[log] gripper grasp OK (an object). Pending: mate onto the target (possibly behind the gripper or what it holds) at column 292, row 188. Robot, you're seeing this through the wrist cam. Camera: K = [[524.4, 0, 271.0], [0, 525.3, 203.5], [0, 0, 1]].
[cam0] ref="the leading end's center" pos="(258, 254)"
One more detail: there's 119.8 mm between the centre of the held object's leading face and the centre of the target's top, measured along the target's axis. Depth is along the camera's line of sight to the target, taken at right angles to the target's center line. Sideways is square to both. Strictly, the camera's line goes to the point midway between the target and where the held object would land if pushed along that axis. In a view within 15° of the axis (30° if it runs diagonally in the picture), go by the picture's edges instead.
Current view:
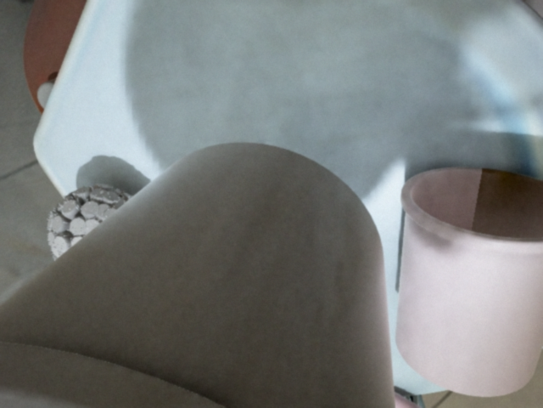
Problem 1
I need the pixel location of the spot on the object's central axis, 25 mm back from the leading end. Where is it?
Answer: (246, 283)

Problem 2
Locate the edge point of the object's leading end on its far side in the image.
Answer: (213, 327)

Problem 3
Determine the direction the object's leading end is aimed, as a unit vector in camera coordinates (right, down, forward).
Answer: [0.23, -0.51, 0.83]

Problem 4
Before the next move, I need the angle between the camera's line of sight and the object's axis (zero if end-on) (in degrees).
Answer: 39

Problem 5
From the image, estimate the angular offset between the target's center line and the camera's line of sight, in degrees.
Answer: 24

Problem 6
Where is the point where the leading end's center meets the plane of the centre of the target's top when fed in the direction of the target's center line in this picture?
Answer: (300, 181)

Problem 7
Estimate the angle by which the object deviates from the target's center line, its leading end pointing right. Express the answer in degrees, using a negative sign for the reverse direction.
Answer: -4

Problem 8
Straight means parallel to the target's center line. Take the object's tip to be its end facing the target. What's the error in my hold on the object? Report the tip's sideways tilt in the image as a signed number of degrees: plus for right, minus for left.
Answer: -4°

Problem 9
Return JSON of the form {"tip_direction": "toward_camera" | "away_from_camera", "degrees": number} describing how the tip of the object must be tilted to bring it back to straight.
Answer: {"tip_direction": "away_from_camera", "degrees": 7}

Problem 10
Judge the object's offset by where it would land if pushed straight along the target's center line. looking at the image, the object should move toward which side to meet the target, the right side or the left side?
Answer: the left side

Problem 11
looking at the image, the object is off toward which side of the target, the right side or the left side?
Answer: the right side

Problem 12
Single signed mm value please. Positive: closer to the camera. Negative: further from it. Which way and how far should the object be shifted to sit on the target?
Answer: -8.4
